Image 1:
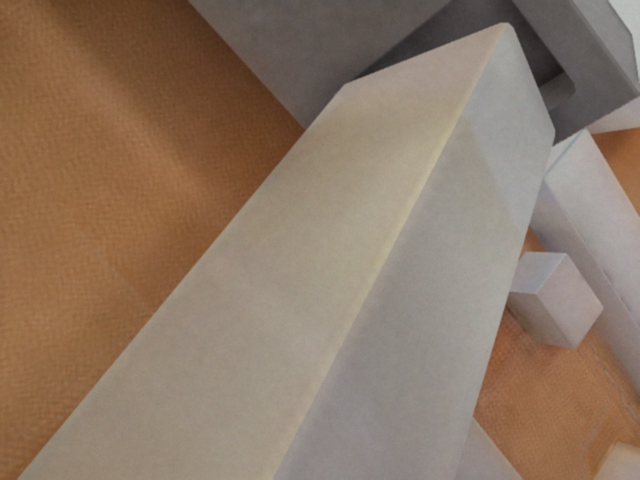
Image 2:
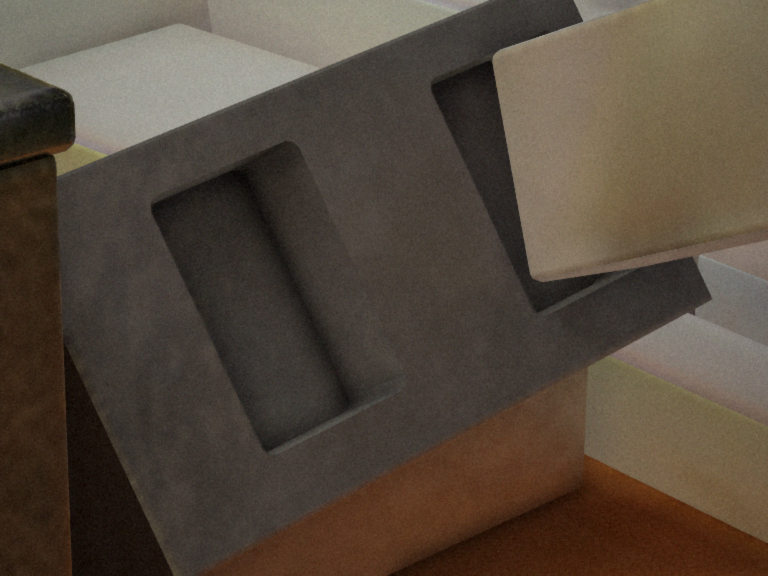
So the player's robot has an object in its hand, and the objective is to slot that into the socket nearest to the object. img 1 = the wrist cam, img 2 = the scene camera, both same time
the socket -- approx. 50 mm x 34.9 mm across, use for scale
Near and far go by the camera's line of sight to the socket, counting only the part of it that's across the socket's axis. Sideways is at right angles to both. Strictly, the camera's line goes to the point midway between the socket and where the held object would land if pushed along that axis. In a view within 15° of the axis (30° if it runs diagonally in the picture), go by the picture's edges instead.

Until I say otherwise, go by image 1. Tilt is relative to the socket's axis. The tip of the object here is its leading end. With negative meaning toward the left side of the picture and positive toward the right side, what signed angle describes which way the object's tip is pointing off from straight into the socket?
+4.5°
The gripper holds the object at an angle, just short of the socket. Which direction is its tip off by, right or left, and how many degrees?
Right, 4.5 degrees
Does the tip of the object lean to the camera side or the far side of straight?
It leans to the camera side, by 4.5°.
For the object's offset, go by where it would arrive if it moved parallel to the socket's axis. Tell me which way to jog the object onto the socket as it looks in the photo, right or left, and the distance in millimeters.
Left, 1 millimeter
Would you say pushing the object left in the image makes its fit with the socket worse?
No
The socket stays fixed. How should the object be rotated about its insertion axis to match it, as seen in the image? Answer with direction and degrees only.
counterclockwise 14.0 degrees
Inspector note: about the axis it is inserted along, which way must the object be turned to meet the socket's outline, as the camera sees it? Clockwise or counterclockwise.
counterclockwise
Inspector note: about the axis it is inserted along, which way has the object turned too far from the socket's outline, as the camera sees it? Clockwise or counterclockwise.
clockwise
